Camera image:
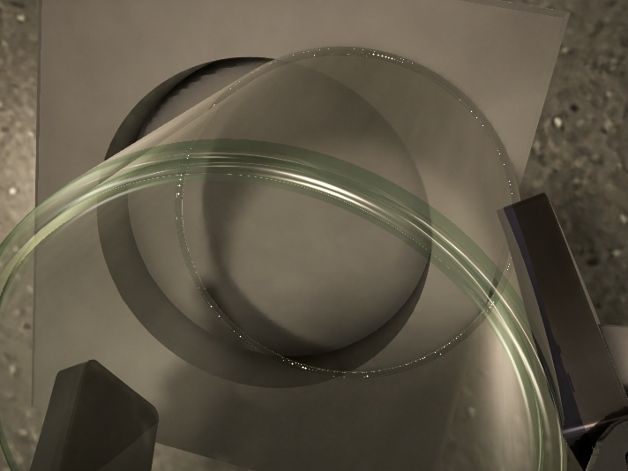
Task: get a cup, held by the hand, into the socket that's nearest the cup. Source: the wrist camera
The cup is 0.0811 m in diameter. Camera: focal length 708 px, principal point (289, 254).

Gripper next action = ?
Move the cup 21.1 mm left and 4.7 mm toward the bottom of the picture. Then guide it straight in.
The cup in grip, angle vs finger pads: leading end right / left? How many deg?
1° left
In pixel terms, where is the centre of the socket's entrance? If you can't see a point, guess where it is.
(255, 236)
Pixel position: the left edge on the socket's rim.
(96, 223)
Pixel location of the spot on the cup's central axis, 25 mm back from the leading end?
(323, 262)
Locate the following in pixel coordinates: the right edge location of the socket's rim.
(431, 249)
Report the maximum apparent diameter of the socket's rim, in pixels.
347
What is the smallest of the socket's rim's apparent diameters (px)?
316
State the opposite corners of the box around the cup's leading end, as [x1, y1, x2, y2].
[177, 46, 519, 374]
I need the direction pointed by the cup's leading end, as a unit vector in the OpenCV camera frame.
[0.21, -0.35, 0.91]
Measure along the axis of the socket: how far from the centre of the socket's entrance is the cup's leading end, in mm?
0.7 mm
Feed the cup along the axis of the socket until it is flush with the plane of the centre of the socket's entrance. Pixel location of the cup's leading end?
(341, 223)
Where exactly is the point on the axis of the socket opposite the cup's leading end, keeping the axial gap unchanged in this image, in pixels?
(254, 236)
